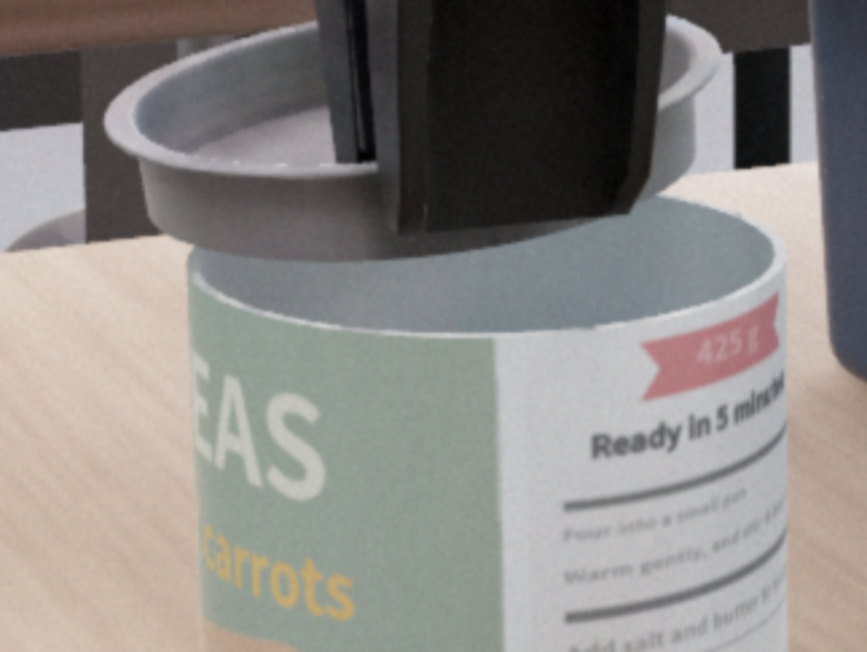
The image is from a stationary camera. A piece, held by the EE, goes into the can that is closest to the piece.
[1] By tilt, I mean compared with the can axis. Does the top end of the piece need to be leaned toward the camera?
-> No
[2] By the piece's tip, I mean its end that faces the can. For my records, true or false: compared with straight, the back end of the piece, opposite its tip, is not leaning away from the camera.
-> True
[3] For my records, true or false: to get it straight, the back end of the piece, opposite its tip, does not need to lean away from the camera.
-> False
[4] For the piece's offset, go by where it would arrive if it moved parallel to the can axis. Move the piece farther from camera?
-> No
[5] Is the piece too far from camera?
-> Yes
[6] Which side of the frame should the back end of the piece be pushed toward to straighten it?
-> Right
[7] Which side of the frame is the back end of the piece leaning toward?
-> Left
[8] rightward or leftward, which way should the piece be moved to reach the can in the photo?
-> rightward
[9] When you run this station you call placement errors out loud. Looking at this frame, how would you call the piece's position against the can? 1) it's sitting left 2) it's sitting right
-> 1
